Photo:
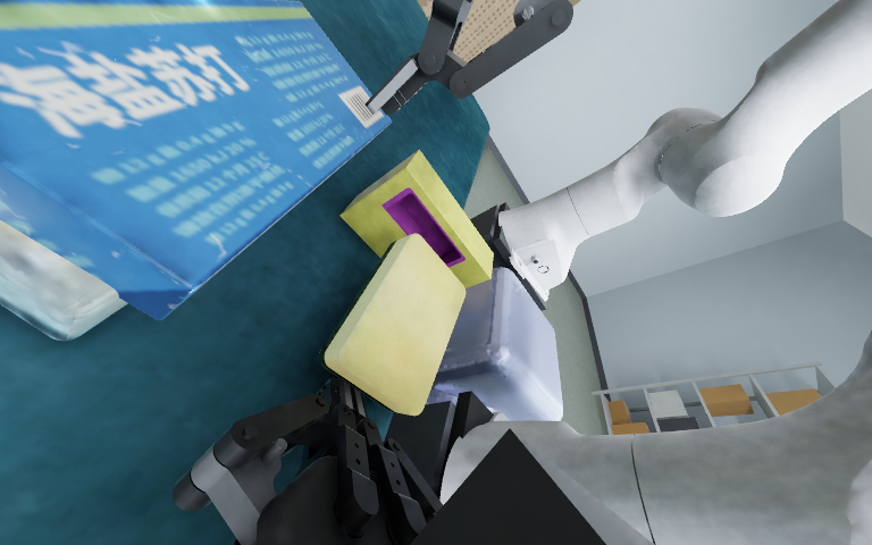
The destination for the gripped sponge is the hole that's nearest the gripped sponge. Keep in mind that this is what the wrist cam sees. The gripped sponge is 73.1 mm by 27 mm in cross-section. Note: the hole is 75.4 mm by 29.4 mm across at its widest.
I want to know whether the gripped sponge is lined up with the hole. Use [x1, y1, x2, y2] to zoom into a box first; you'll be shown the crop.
[240, 110, 600, 470]
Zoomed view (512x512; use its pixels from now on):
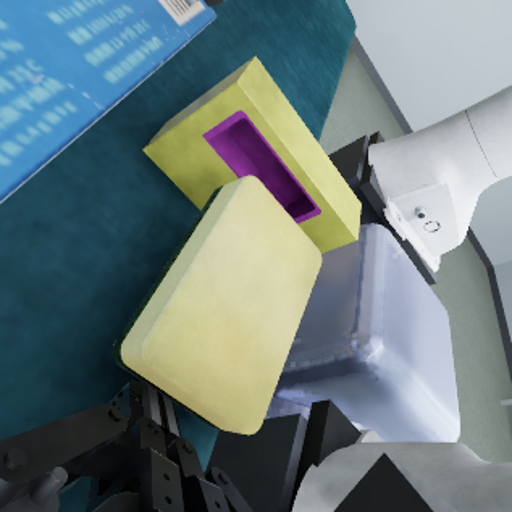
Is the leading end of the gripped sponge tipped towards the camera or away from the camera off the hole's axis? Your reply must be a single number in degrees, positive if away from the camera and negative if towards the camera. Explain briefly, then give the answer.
If it were straight, the gripped sponge would be seen about 42° from end-on
It's seen about 52° from end-on
Its tail end leans 52 - 42 = 10° away from the camera, so its leading end points towards the camera
=> -10
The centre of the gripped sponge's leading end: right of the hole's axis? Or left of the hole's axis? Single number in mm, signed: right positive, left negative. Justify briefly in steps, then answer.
Leading end at (274, 219), hole at (264, 175)
Gap along the axis ≈ 29.4 mm
Pushed straight in, it lands at (284, 191)
Its miss has a component of 23.6 px right
Scale that way ≈ 1.57 px/mm
Offset = 23.6 / 1.57 = 15.0 mm
=> 15.0
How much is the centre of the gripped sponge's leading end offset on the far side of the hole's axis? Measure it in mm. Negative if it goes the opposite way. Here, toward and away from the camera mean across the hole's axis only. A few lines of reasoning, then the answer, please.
Leading end at (274, 219), hole at (264, 175)
Gap along the axis ≈ 29.4 mm
Pushed straight in, it lands at (284, 191)
Its miss has a component of 7.6 px away from the camera
Scale that way ≈ 1.26 px/mm
Offset = 7.6 / 1.26 = 6.0 mm
=> 6.0
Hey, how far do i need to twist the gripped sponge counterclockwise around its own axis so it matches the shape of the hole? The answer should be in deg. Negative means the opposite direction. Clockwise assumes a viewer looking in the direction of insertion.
0
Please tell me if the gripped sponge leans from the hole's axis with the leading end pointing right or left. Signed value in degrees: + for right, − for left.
6
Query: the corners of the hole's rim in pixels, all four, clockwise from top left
(208, 139), (244, 116), (316, 208), (281, 224)
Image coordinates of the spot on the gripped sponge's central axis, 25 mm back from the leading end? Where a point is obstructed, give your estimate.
(258, 251)
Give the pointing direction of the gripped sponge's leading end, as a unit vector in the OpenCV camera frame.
[0.35, -0.73, 0.59]
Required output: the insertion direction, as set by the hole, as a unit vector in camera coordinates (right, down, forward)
[0.20, -0.65, 0.73]
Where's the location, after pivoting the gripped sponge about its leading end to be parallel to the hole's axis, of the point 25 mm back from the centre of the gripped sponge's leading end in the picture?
(264, 248)
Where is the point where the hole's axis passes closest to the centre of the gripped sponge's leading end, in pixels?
(253, 203)
